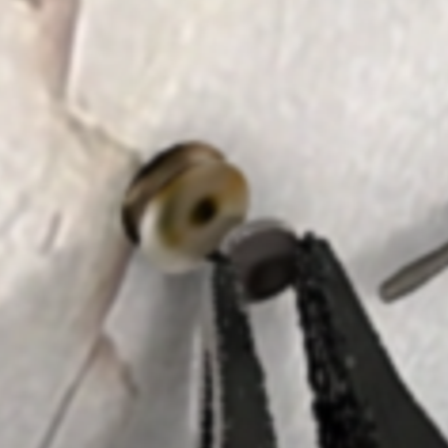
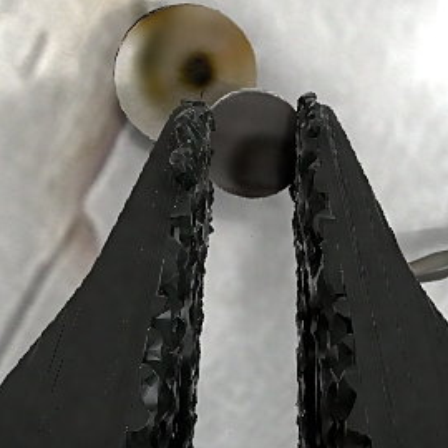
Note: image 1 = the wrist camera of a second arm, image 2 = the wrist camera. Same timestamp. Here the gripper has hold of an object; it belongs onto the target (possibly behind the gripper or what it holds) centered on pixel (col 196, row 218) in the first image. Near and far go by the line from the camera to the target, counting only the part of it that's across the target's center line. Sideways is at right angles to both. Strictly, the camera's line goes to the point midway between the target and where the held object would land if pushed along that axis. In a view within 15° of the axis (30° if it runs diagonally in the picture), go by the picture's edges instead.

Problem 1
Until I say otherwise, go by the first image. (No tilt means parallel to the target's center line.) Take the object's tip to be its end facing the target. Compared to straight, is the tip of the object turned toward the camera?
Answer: No
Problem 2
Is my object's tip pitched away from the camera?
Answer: Yes.
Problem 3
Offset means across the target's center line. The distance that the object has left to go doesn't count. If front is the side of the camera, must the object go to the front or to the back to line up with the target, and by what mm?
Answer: To the front, 13.3 mm.
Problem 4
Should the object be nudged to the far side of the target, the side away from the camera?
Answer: No
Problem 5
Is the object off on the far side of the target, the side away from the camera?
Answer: Yes
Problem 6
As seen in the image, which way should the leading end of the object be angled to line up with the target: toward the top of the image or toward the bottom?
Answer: bottom
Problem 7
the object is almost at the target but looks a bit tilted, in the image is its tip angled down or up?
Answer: its tip is angled up.
